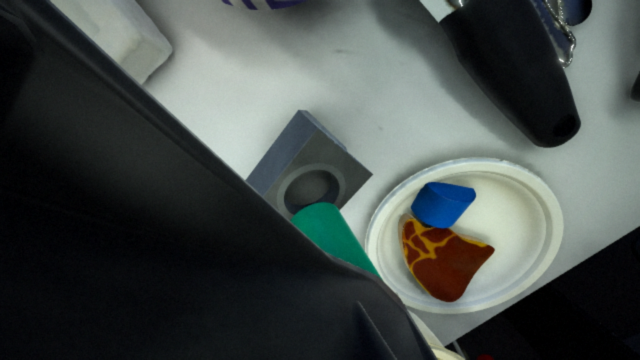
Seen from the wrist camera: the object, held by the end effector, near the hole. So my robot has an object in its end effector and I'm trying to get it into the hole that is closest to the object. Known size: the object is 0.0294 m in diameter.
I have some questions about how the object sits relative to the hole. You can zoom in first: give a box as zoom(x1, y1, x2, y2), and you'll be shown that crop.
zoom(230, 130, 360, 260)
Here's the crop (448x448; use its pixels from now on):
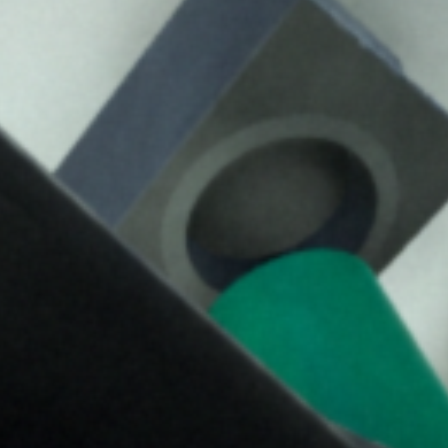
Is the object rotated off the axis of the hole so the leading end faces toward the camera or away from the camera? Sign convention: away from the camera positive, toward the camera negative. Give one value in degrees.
-6
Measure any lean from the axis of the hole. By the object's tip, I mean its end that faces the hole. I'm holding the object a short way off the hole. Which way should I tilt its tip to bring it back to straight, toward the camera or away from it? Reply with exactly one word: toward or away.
away
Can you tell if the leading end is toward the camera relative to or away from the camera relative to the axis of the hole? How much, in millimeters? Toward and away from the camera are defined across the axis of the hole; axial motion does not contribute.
away, 10 mm
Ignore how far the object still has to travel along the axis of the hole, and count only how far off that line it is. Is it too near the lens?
No
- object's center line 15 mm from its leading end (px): (327, 399)
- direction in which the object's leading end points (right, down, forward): [-0.37, -0.59, 0.71]
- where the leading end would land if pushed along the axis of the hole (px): (273, 283)
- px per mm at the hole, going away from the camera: 4.8
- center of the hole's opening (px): (286, 225)
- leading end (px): (289, 318)
